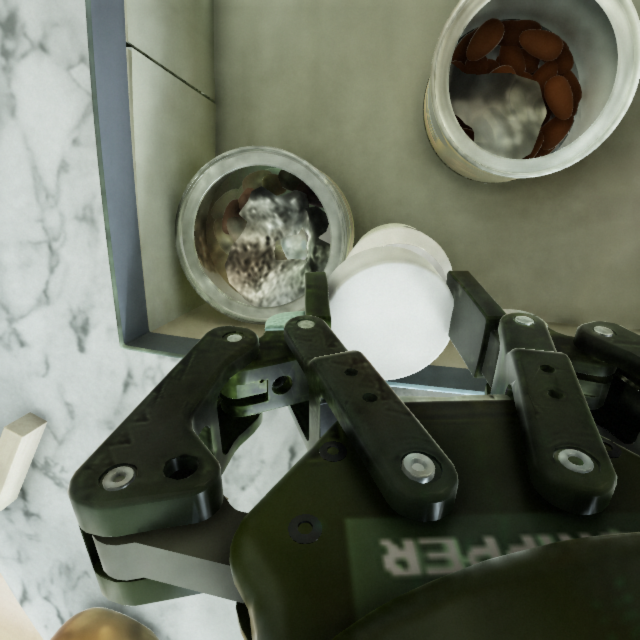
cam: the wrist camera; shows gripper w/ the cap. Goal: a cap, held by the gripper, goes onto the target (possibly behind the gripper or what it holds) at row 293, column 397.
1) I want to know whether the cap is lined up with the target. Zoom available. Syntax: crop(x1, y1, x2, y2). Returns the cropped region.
crop(250, 240, 470, 460)
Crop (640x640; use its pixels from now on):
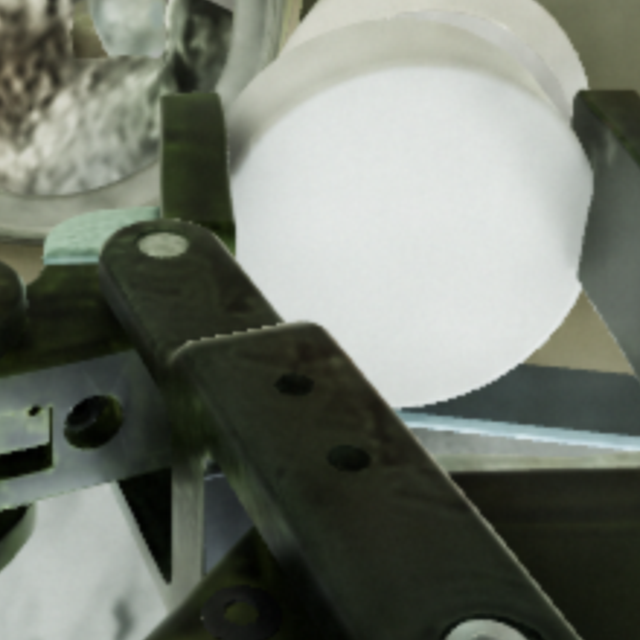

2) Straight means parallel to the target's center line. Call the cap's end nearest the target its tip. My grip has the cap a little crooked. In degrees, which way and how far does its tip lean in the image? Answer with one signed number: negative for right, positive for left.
10°

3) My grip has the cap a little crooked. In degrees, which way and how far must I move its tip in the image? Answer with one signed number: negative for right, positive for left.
-10°

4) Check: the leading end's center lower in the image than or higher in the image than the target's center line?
lower

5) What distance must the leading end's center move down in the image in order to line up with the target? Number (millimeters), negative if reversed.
-1.8

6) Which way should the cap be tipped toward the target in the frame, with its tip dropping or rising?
dropping

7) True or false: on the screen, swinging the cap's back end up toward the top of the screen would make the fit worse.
False
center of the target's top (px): [428, 154]
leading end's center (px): [383, 192]
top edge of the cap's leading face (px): [397, 16]
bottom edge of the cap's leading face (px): [371, 348]
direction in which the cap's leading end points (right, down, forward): [-0.05, -0.45, 0.89]

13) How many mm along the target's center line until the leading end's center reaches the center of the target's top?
Hard to tell from nearly end-on: roughly 16 to 36 mm. A side view would settle it.
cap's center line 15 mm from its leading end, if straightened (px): [383, 217]
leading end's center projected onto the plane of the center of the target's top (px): [383, 165]
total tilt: 17 deg
